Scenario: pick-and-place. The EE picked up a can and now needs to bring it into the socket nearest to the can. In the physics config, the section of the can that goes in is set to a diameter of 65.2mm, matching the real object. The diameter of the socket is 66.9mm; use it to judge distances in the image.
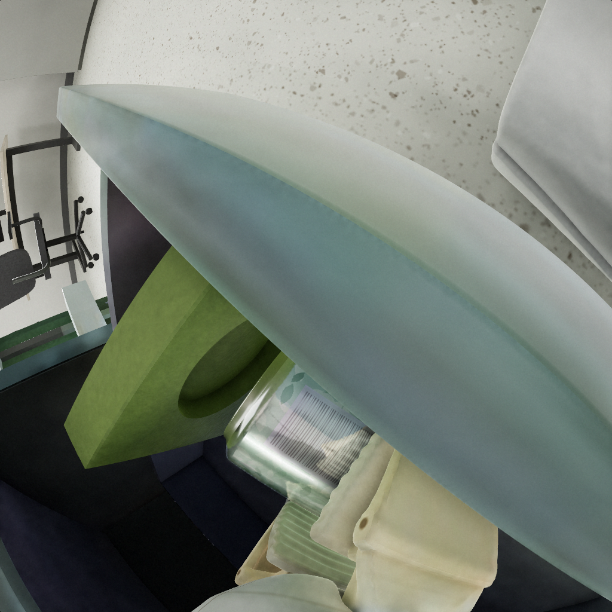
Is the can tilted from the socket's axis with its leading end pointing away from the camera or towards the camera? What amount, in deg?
Towards, 13°

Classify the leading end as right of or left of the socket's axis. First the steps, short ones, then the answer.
Leading end at (257, 388), socket at (241, 368)
Gap along the axis ≈ 11.9 mm
Pushed straight in, it lands at (239, 370)
Its miss has a component of 2.0 px left
Scale that way ≈ 2.21 px/mm
Offset = 2.0 / 2.21 = 0.9 mm
Final answer: Left

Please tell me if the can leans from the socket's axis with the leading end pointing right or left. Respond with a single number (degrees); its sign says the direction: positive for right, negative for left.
-10
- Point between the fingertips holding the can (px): (381, 428)
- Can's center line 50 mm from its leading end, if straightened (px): (342, 470)
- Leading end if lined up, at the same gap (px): (258, 386)
